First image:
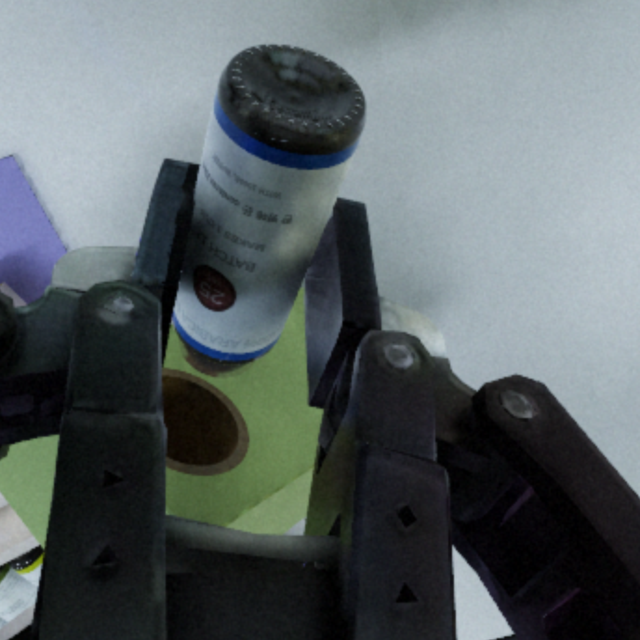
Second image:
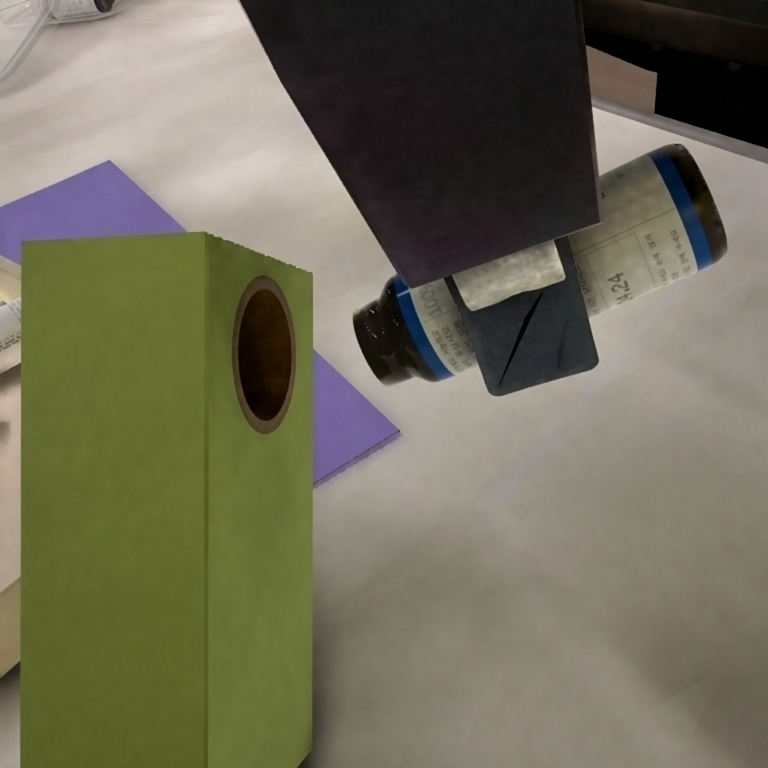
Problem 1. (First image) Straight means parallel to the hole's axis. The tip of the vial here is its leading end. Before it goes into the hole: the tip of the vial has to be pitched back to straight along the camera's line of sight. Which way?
Toward the lens
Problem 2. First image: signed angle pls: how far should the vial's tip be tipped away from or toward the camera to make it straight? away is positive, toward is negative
-21.7°
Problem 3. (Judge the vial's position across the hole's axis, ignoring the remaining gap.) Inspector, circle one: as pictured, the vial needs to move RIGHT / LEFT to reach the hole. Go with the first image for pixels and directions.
Right
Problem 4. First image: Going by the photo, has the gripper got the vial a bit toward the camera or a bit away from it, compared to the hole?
A bit toward the camera, 0.7 mm.
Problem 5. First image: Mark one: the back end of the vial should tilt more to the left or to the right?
right
